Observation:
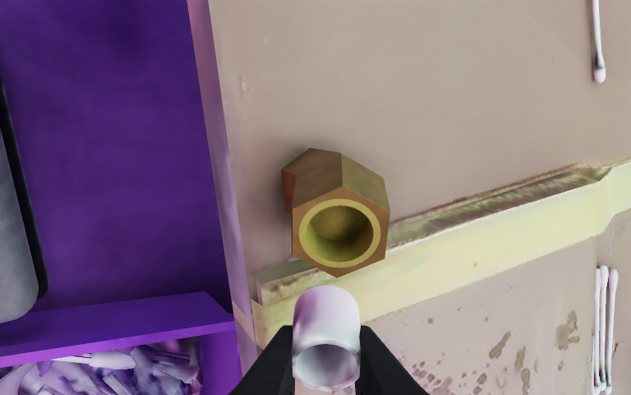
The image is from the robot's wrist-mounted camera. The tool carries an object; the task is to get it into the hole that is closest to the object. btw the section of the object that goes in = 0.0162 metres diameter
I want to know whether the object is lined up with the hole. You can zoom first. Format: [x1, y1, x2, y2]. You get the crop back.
[160, 105, 450, 395]
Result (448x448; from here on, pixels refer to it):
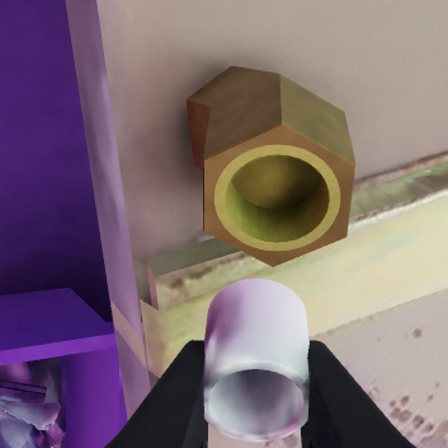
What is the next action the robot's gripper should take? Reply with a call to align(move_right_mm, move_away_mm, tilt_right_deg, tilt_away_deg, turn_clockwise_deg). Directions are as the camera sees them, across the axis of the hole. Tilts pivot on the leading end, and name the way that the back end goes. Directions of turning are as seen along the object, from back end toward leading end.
align(3.5, -13.2, 0, -1, 0)
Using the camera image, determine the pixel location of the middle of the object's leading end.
[256, 315]
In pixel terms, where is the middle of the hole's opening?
[277, 200]
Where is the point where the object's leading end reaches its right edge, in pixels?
[306, 315]
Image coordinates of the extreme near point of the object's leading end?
[256, 276]
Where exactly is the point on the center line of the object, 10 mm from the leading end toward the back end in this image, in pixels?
[256, 362]
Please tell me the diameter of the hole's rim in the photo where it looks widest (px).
104
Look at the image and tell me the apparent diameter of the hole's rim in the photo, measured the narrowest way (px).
87
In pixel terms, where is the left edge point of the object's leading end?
[207, 315]
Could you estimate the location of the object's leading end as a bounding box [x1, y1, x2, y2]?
[207, 277, 306, 351]
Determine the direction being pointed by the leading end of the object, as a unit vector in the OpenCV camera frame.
[0.03, -0.49, 0.87]
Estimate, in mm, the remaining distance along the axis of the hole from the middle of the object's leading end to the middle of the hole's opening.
13.6 mm
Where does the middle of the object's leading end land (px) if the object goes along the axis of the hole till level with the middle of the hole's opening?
[257, 262]
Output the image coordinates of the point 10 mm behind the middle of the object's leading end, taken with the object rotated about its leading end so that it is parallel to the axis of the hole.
[256, 362]
